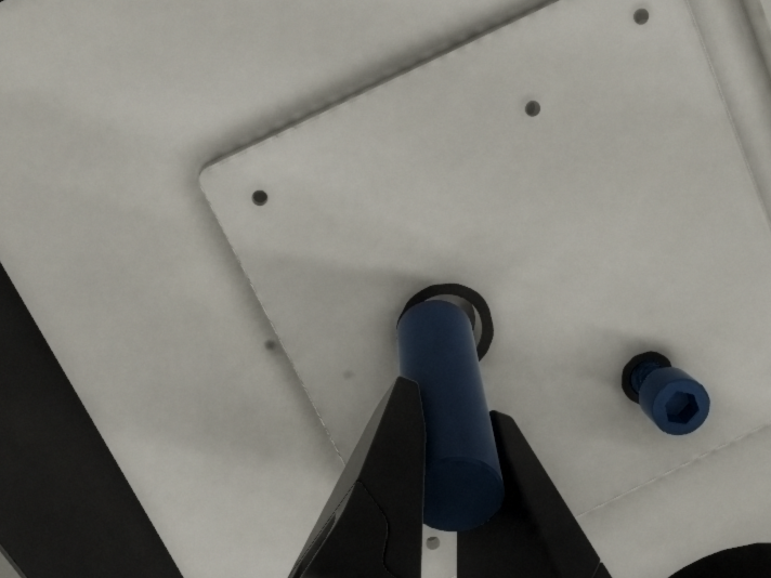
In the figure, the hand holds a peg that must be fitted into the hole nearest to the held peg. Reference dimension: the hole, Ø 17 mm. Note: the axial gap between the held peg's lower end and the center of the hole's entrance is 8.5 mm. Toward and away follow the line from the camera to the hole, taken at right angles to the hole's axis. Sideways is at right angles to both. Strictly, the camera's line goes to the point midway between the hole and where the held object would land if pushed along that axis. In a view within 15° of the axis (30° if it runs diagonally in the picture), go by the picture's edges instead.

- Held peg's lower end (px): (434, 331)
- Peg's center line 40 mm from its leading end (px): (451, 455)
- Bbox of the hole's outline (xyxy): [407, 294, 482, 368]
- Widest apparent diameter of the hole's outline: 77 px
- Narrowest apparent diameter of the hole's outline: 73 px
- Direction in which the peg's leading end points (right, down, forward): [-0.02, -0.44, 0.90]
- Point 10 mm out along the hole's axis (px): (453, 345)
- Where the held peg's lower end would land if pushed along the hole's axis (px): (427, 319)

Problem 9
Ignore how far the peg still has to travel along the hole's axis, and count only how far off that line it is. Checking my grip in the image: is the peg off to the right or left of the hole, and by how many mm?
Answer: Left, 2.0 mm

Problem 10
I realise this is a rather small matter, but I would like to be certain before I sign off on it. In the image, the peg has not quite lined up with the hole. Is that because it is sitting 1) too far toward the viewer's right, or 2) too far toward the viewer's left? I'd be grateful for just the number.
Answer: 2

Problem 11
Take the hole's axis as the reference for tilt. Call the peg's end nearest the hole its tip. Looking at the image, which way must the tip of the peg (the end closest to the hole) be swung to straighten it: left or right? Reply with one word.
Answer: left

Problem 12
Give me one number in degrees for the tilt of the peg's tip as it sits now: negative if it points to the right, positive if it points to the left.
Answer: -11.4°

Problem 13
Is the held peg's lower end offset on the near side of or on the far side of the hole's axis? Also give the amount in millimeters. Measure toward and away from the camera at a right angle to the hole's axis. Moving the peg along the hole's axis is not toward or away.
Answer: Near side, 4.3 mm

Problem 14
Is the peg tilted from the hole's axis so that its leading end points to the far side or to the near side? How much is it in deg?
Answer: Near side, 11.3°
